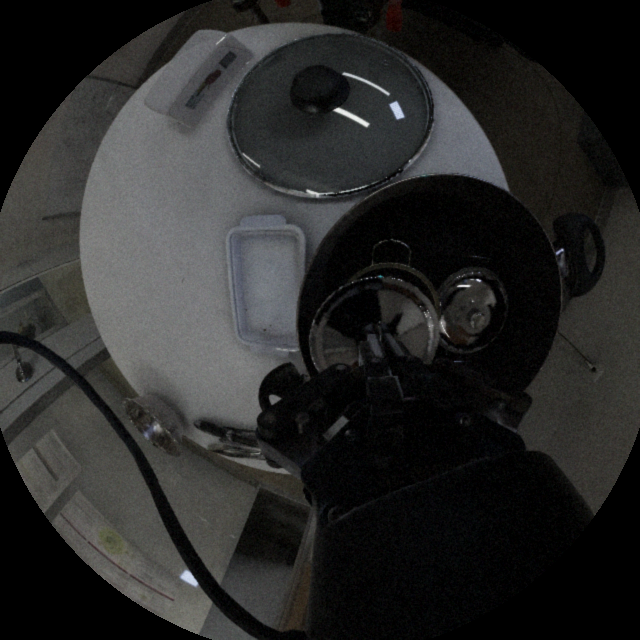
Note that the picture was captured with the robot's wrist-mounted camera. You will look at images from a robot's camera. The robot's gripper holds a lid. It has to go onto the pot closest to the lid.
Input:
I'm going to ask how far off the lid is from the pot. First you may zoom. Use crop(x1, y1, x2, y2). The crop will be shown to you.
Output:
crop(270, 170, 530, 430)
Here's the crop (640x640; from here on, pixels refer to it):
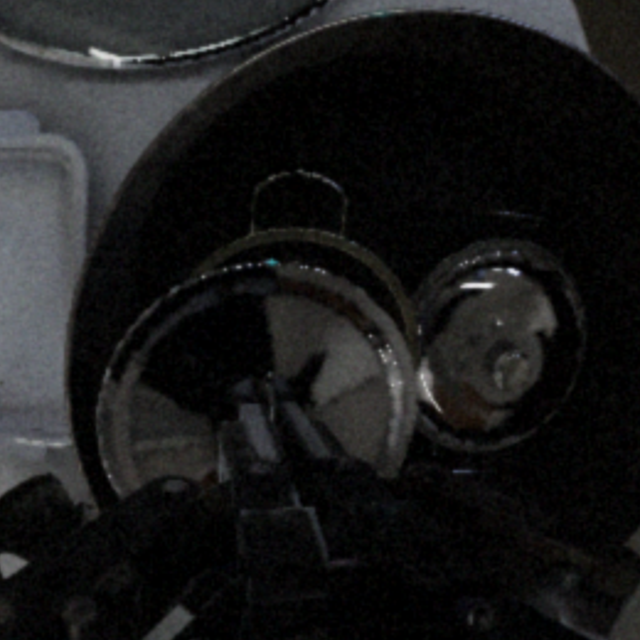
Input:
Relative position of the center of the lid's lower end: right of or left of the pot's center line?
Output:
left
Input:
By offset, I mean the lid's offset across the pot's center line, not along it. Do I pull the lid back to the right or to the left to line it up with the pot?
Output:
right
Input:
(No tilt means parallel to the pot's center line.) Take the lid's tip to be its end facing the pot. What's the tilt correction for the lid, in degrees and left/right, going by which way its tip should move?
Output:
9° right
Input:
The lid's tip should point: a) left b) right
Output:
b
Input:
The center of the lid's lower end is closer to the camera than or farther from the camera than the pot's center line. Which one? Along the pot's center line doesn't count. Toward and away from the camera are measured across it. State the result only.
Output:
farther
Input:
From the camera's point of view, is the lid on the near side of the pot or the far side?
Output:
The far side.
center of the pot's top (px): [291, 361]
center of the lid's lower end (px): [262, 424]
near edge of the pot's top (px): [272, 228]
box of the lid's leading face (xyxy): [97, 259, 413, 554]
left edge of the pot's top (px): [160, 378]
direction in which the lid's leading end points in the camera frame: [0.05, -0.34, 0.94]
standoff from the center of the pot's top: 41.3 mm
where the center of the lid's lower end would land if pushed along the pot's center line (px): [259, 370]
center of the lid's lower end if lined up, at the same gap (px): [301, 415]
